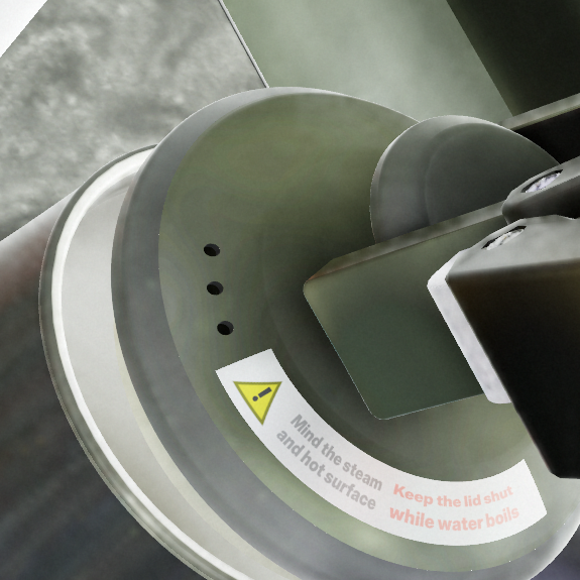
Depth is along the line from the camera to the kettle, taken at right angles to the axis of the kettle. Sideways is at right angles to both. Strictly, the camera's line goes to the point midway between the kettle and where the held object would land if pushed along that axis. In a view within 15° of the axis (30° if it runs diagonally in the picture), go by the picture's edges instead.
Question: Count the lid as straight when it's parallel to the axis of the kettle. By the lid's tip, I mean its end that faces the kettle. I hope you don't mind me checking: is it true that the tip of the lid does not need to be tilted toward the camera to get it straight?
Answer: No
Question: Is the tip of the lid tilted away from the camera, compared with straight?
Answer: Yes
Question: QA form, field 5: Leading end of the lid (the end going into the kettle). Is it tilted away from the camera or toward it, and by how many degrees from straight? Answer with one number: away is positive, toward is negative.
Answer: 4°
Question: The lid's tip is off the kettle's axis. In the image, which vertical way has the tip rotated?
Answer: Up
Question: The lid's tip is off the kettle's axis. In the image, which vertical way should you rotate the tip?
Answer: Down
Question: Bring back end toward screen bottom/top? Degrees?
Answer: Toward screen top, 3°
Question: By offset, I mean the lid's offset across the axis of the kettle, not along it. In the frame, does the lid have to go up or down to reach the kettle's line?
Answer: It has to go up in the frame.
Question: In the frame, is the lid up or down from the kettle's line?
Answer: It's down from the line in the frame.
